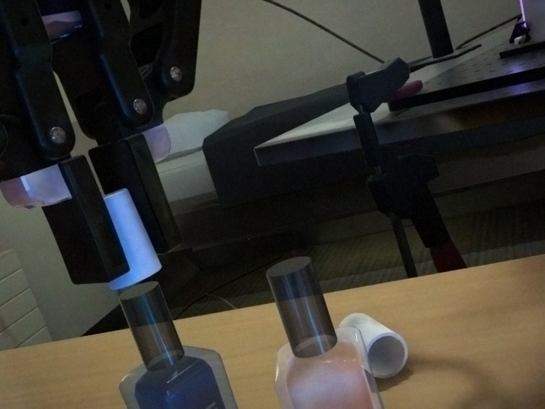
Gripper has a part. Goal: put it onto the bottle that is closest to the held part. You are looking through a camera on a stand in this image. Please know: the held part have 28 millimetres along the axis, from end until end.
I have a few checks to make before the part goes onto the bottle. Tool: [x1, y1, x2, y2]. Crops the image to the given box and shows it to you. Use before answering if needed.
[60, 190, 190, 320]
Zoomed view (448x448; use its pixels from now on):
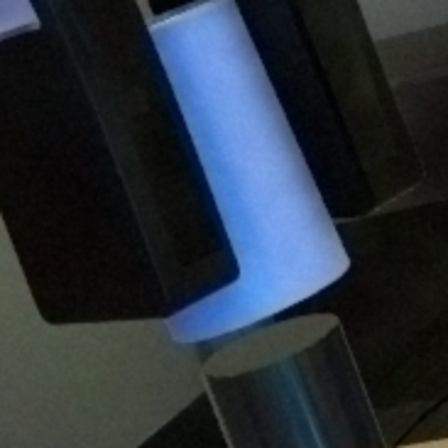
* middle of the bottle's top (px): (268, 344)
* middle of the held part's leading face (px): (263, 302)
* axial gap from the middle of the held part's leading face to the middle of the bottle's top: 3.4 mm
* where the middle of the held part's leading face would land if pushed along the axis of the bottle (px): (276, 336)
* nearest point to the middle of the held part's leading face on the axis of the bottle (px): (255, 309)
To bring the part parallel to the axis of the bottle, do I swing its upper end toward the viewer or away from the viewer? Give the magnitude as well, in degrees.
4 degrees toward
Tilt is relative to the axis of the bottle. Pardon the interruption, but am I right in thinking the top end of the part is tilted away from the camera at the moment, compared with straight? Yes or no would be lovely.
Yes
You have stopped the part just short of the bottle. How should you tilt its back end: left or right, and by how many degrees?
Right, 2°
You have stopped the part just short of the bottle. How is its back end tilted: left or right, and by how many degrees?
Left, 2°
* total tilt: 5 degrees
